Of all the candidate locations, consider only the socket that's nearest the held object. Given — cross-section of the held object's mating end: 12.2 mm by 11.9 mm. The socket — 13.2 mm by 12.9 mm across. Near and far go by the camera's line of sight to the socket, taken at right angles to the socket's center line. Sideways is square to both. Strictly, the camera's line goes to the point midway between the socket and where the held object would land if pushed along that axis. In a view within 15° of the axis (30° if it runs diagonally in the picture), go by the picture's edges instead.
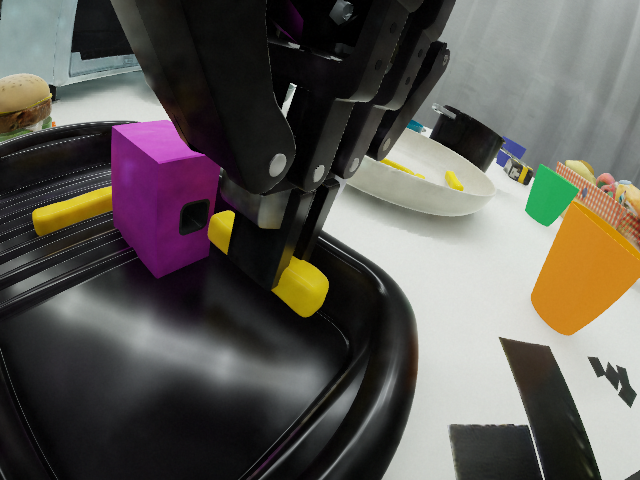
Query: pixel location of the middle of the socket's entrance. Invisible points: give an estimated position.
(194, 217)
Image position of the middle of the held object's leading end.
(216, 221)
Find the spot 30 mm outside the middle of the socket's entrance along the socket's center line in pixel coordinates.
(242, 256)
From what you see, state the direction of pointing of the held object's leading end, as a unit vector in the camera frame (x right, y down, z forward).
[-0.79, -0.51, 0.34]
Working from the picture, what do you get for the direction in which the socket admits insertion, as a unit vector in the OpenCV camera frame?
[-0.78, -0.51, 0.35]
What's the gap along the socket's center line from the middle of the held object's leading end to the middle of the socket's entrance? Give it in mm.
9.8 mm
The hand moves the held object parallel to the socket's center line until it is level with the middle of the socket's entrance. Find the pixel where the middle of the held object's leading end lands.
(201, 210)
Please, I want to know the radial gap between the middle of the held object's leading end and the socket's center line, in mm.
4.2
